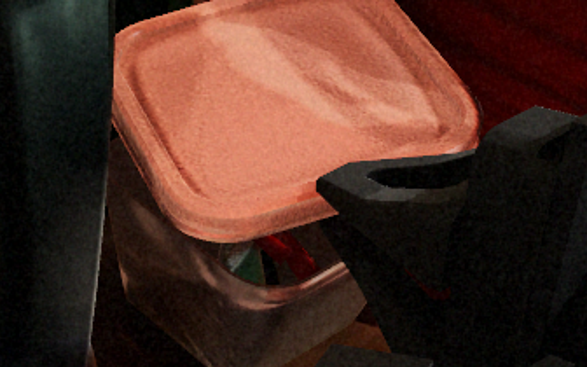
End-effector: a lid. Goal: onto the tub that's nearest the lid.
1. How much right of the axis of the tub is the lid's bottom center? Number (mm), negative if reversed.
-1.5
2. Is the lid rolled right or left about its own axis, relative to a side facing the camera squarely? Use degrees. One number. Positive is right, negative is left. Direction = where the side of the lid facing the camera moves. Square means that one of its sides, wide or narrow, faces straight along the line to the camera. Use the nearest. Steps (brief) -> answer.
Across its bottom, its midline runs from (129,153) to (425,65)
Square to the camera, that would run from (122,105) to (443,112)
So it's rolled about 28° right
=> 28
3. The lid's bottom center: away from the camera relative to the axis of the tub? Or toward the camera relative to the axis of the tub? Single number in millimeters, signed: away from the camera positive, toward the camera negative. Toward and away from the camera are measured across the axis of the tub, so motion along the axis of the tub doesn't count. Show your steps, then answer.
Bottom at (278,109), tub at (268,172)
Gap along the axis ≈ 27.4 mm
Pushed straight on, it lands at (261,185)
Its miss has a component of 13.9 px toward the camera
Scale that way ≈ 1.72 px/mm
Offset = 13.9 / 1.72 = 8.1 mm
=> -8.1
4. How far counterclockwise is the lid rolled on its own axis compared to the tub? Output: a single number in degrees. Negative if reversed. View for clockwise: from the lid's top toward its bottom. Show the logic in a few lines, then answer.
Across its bottom, its midline runs from (129,153) to (425,65)
Matched to the tub, that would run from (158,185) to (391,37)
So it's rolled about 21° clockwise
=> -21
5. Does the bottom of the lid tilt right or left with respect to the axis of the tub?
Right
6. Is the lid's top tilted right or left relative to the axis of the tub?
Left
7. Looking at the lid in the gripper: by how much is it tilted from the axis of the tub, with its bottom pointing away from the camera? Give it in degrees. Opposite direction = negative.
4
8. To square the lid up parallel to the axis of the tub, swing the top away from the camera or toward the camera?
Away
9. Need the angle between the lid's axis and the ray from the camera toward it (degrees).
56°
